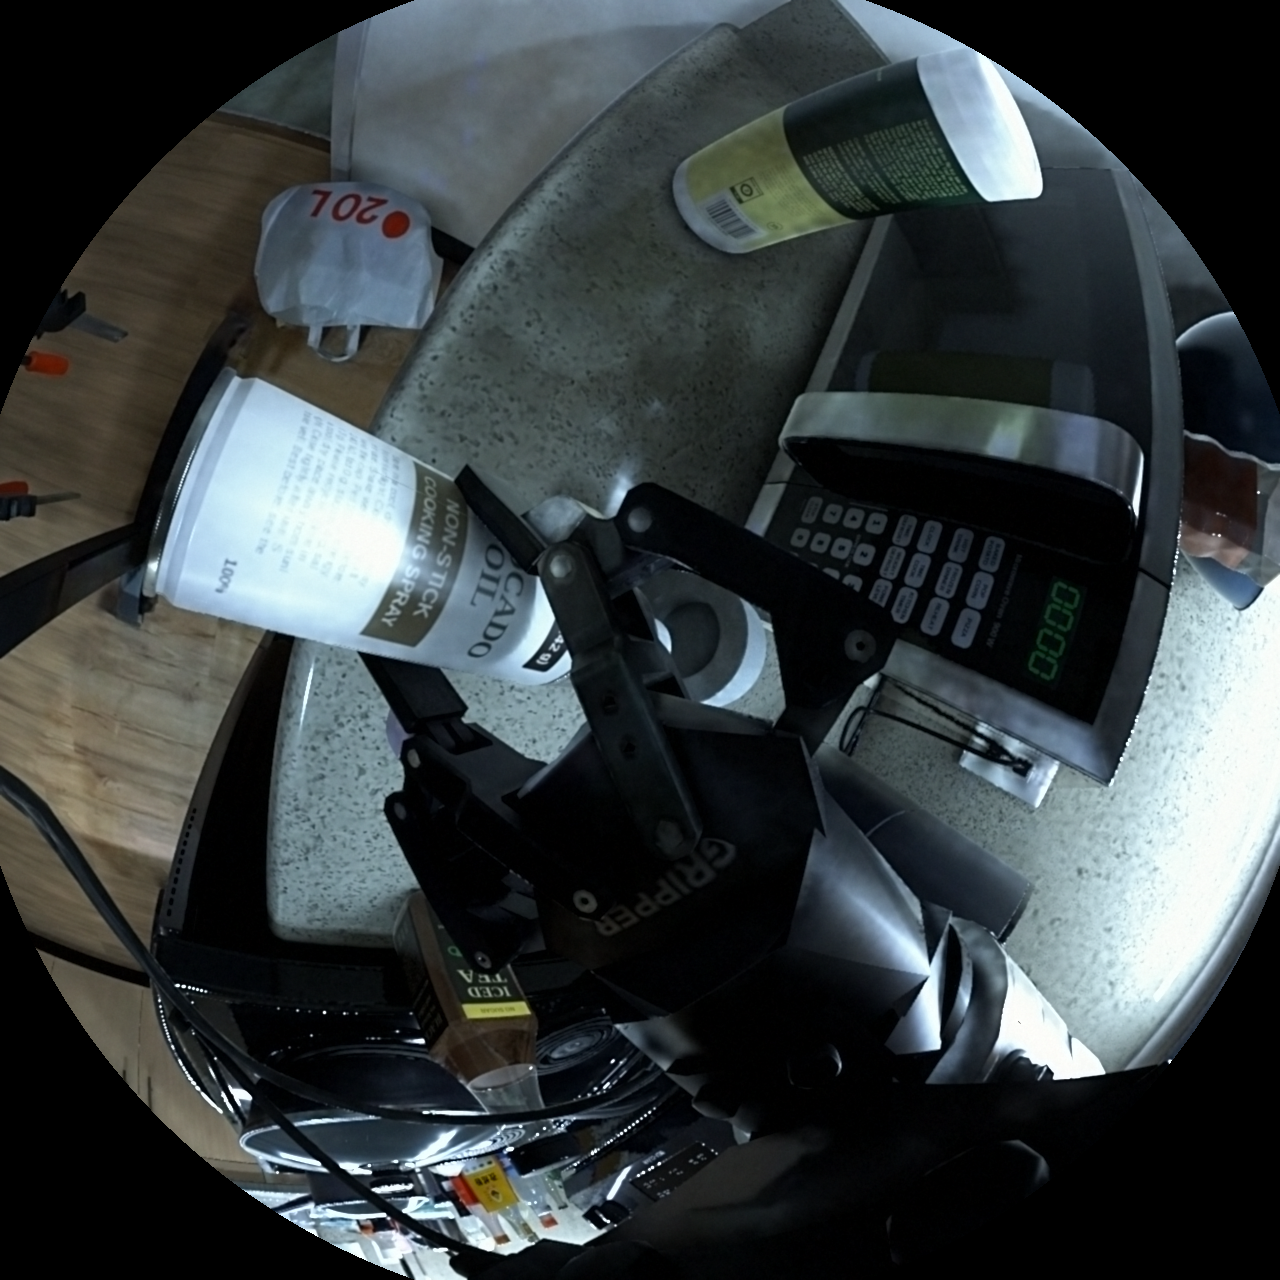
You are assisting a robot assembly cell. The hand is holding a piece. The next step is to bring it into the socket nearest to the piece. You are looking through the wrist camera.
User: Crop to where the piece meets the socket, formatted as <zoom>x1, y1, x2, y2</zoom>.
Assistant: <zoom>420, 370, 900, 850</zoom>
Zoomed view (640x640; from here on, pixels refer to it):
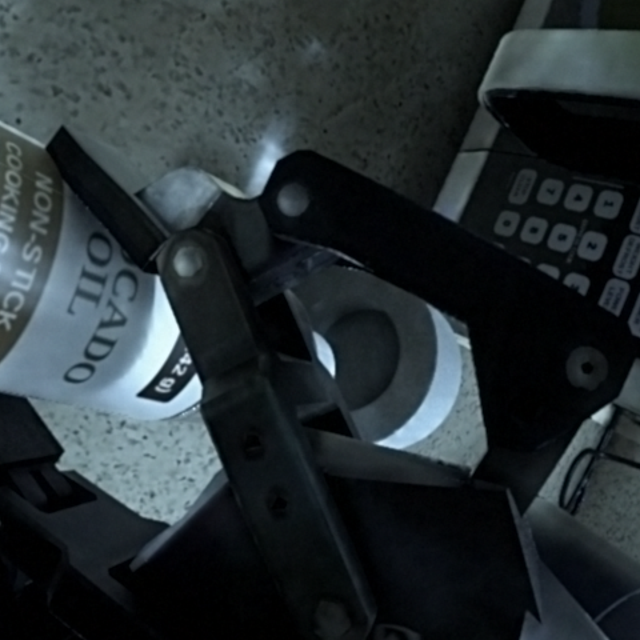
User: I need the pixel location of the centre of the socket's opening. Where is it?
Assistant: (342, 352)
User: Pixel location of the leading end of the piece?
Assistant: (298, 372)
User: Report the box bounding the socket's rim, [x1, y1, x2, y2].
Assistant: [288, 294, 400, 412]
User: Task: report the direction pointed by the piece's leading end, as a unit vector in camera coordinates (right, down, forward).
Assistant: [0.51, 0.20, 0.84]
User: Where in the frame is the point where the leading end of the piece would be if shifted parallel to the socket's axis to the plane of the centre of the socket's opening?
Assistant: (302, 373)
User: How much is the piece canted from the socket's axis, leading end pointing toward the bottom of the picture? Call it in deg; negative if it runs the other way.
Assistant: +1
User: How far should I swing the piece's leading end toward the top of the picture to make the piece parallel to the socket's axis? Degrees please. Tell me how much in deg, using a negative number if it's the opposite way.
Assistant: +1
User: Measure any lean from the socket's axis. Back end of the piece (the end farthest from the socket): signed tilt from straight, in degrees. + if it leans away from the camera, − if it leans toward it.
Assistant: 7°
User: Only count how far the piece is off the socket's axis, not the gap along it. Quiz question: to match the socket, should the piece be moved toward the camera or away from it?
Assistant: Toward it
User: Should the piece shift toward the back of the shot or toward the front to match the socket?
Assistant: Toward the front
